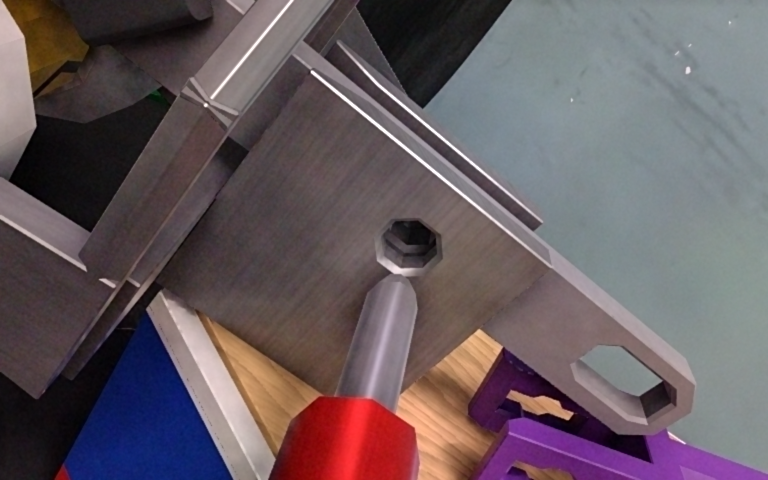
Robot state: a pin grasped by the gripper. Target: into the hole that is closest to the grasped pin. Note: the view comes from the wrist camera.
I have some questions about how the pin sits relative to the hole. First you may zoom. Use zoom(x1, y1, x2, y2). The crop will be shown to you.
zoom(260, 150, 530, 420)
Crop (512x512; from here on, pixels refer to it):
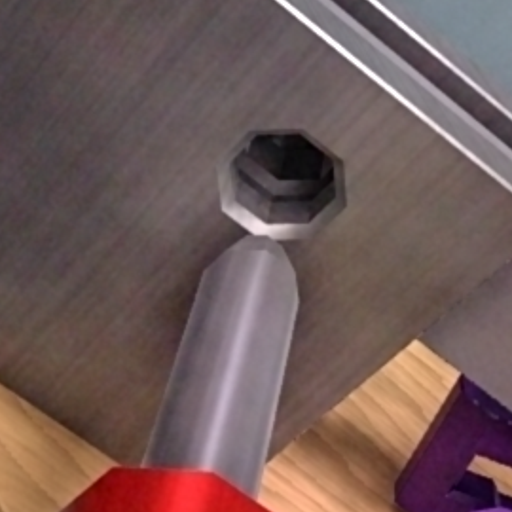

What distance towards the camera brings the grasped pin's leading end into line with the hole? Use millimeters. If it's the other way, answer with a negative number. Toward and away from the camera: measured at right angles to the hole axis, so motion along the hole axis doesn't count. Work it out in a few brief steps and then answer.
Leading end at (260, 251), hole at (282, 185)
Gap along the axis ≈ 1.3 mm
Pushed straight in, it lands at (262, 244)
Its miss has a component of 61.5 px farther from the camera
Scale that way ≈ 9.45 px/mm
Offset = 61.5 / 9.45 = 6.5 mm
Answer: 6.5

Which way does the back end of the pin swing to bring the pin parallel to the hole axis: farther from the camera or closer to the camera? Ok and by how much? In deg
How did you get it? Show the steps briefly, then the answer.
If it were straight, the pin would be seen about 34° from end-on
It's seen about 38° from end-on
Its back end leans 38 - 34 = 4° farther from the camera, so its leading end points closer to the camera
Answer: 4° closer

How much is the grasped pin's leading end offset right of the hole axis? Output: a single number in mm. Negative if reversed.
-0.7

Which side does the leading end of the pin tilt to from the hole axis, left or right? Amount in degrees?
2° right

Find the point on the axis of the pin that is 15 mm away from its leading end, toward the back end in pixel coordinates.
(230, 364)

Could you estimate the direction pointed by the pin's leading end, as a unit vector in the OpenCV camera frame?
[0.18, -0.55, 0.82]
